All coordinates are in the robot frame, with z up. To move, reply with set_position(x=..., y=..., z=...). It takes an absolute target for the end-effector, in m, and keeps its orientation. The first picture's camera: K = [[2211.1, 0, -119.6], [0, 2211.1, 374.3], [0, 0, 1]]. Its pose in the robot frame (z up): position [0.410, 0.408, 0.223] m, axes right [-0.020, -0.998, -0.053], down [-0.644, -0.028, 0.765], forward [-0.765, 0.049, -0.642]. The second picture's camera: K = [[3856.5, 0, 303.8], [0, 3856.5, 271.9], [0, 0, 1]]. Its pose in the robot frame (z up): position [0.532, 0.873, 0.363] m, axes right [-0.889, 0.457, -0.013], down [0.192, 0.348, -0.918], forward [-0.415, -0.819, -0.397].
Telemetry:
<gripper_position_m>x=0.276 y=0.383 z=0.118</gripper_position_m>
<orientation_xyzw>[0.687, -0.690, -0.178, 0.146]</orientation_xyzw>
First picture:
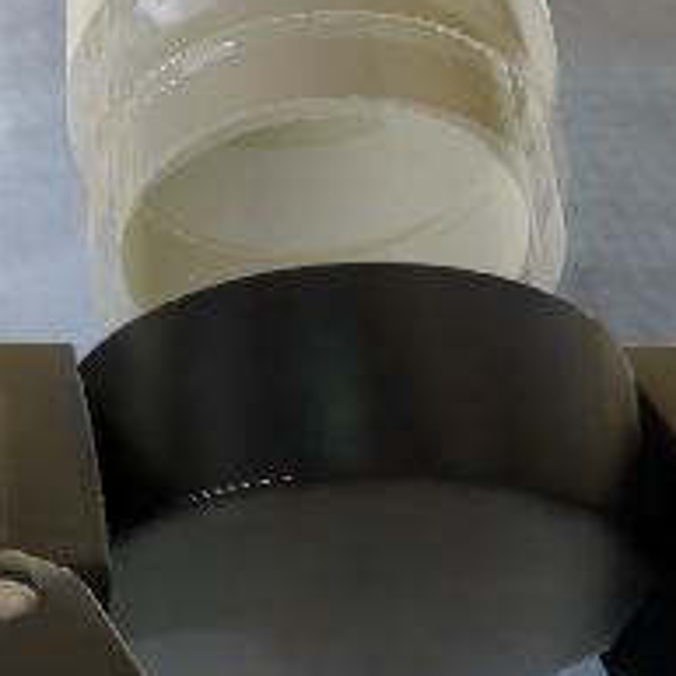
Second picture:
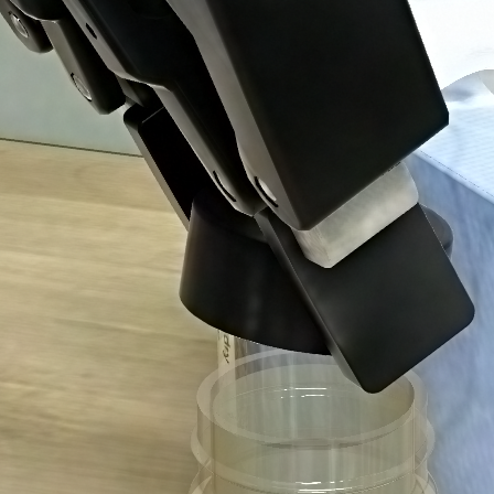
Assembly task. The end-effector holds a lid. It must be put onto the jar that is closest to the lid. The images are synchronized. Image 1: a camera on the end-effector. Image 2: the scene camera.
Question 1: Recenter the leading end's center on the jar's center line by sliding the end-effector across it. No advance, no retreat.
set_position(x=0.276, y=0.383, z=0.118)
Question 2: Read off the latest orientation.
[0.687, -0.690, -0.178, 0.146]
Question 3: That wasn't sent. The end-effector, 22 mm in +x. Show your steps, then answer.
Now at x=0.276 y=0.383 z=0.118
Move by x=0.022 y=0.000 z=0.000
x: 0.276 + 0.022 = 0.298
y: 0.383 + 0.000 = 0.383
z: 0.118 + 0.000 = 0.118
Answer: set_position(x=0.298, y=0.383, z=0.118)
